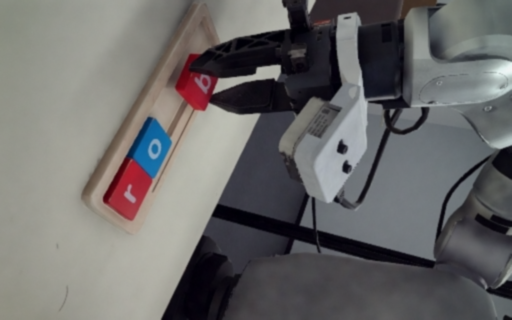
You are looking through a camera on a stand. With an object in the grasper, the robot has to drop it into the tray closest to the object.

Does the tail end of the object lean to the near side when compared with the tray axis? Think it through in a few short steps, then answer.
Leading end at (192,82)
10 mm back along its center line: (203,83)
If it were straight, that would be at (204,84)
The difference has a component of 0.7 px to the near side
At about 0.64 px/mm, that's 0.7 / 0.64 = 1.1 mm
Its tail end leans asin(1.1 / 10) = 6° that way, so its leading end points to the far side
Answer: yes

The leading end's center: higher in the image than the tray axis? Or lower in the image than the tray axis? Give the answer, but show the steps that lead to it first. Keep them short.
Leading end at (192,82), tray at (186,76)
Gap along the axis ≈ 4.4 mm
Pushed straight in, it lands at (187,81)
Its miss has a component of 4.9 px toward the bottom of the picture
Scale that way ≈ 1.32 px/mm
Offset = 4.9 / 1.32 = 3.7 mm
Answer: lower

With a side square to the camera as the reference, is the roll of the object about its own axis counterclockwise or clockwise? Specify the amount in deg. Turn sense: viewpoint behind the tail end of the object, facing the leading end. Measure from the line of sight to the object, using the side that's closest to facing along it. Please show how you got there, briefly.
Across its leading end, its midline runs from (184,100) to (200,65)
Square to the camera, that would run from (191,103) to (194,60)
So it's rolled about 30° clockwise
Answer: 30° clockwise

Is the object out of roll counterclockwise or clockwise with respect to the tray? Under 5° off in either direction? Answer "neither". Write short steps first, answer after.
Across its leading end, its midline runs from (184,100) to (200,65)
Matched to the tray, that would run from (183,98) to (201,66)
So it's rolled about 8° counterclockwise
Answer: counterclockwise

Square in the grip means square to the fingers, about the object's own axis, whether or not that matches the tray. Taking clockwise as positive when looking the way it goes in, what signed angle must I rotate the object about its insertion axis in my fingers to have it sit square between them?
10°
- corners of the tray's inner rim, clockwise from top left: (204,13), (217,45), (168,141), (148,115)
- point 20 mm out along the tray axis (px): (209,79)
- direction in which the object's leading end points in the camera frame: [-0.88, -0.17, 0.44]
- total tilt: 7°
